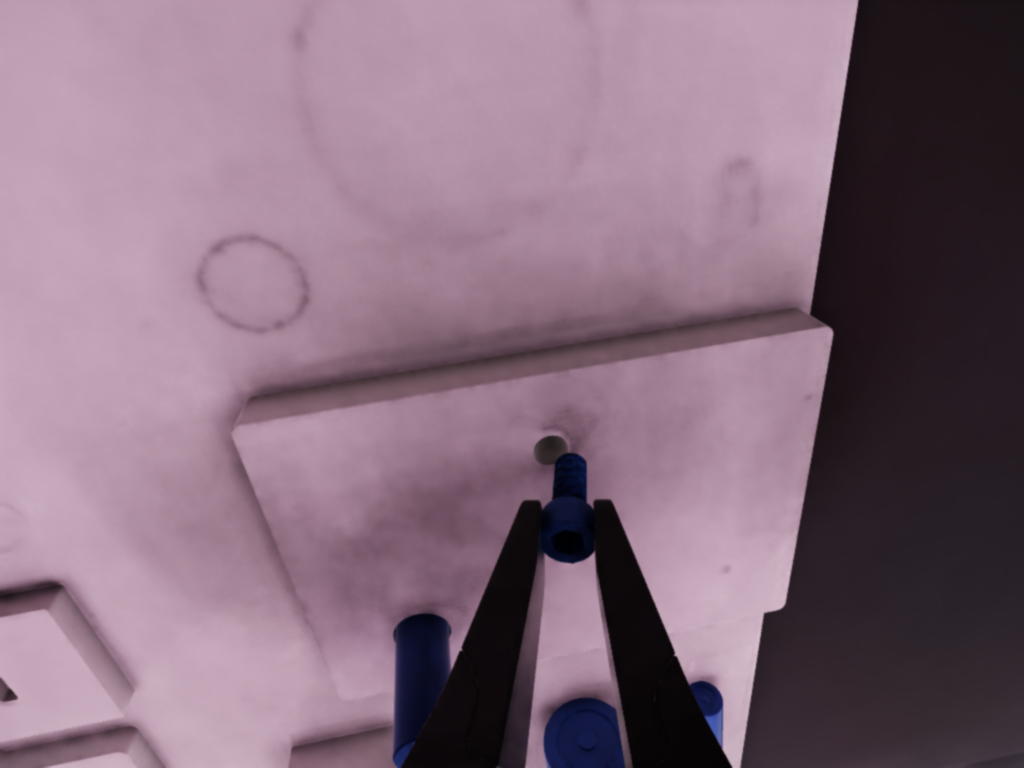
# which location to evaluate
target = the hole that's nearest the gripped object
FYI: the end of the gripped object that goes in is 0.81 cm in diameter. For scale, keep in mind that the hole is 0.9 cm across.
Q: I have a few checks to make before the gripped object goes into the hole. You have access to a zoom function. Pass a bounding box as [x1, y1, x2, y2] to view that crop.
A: [530, 430, 670, 570]
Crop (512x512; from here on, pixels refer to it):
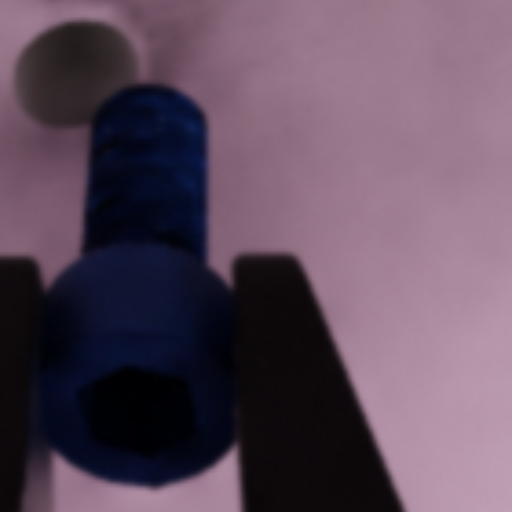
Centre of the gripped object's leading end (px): (149, 126)
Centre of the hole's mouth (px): (76, 75)
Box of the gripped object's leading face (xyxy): [91, 79, 207, 173]
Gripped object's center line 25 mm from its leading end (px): (139, 375)
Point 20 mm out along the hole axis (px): (142, 255)
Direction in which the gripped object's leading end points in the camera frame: [0.11, -0.48, 0.87]
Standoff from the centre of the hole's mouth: 3.6 mm
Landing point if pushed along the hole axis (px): (137, 97)
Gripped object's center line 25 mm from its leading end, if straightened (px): (248, 370)
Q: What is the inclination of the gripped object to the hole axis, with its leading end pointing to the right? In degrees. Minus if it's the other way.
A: 15
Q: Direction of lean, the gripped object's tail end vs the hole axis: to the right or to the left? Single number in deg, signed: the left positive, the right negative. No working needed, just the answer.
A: 15
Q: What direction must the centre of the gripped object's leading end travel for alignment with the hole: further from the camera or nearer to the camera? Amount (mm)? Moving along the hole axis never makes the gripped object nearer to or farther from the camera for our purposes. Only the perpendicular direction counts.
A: Nearer, 3.8 mm
